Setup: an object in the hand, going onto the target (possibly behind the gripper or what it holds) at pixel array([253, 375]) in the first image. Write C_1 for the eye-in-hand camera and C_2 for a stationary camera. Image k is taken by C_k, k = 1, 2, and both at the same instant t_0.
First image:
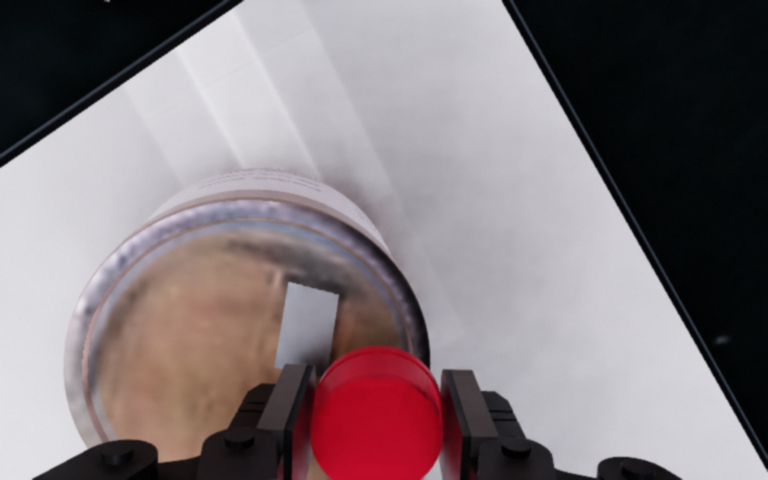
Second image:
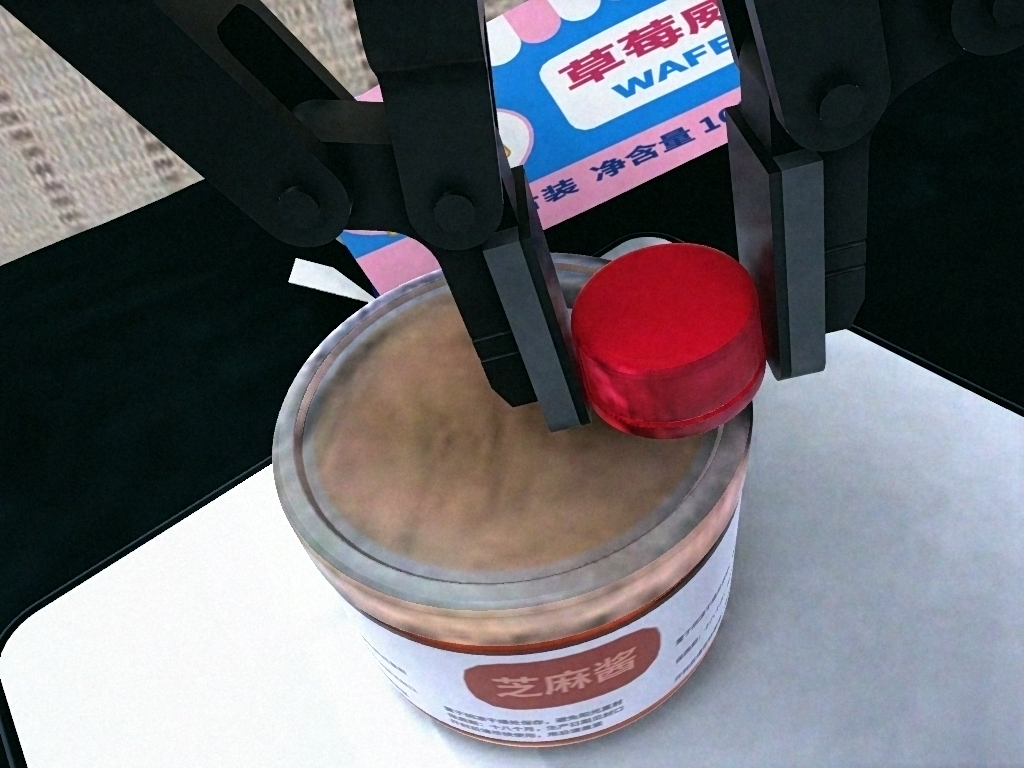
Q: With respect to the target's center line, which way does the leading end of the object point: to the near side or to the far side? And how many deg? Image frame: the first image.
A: 0°

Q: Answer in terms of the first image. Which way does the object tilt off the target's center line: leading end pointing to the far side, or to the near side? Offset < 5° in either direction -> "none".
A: none

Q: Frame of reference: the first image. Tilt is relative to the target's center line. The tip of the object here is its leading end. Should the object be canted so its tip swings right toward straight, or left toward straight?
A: Left

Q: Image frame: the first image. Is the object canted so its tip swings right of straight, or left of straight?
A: Right

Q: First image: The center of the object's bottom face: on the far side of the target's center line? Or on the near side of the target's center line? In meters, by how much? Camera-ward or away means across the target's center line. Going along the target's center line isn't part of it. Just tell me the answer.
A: 0.0076 m to the far side

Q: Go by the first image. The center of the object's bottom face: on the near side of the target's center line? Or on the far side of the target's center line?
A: far side
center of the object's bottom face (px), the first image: (377, 405)
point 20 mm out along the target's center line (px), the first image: (248, 417)
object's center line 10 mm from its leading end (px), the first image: (376, 427)
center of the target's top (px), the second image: (505, 395)
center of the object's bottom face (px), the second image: (672, 367)
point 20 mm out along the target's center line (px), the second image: (487, 311)
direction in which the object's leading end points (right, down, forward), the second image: [0.28, 0.67, 0.69]
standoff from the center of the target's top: 0.0066 m
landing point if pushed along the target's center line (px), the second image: (672, 394)
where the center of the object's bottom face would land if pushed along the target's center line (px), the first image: (374, 392)
